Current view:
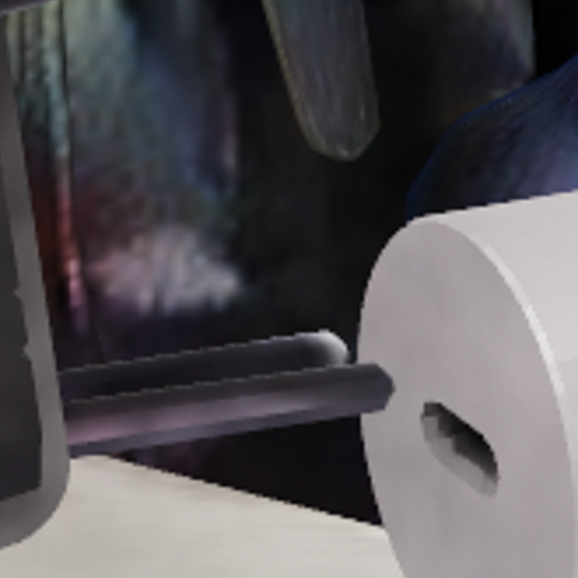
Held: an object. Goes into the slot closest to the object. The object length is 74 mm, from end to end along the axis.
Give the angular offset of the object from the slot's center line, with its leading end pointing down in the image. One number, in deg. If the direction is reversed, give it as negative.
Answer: +2.2

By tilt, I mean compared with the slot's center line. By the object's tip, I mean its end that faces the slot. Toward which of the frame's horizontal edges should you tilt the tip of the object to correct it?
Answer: Toward the top edge

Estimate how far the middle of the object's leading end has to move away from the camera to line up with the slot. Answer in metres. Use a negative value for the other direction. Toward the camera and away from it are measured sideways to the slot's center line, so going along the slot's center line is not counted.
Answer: +0.0040

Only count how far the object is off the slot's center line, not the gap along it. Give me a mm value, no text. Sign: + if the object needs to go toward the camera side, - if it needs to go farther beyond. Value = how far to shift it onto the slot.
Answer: -4.0
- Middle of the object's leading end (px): (366, 368)
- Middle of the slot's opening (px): (459, 447)
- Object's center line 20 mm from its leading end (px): (128, 403)
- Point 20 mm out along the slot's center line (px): (230, 494)
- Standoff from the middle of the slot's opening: 0.0084 m
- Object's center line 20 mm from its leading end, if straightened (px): (128, 413)
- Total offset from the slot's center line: 0.0084 m
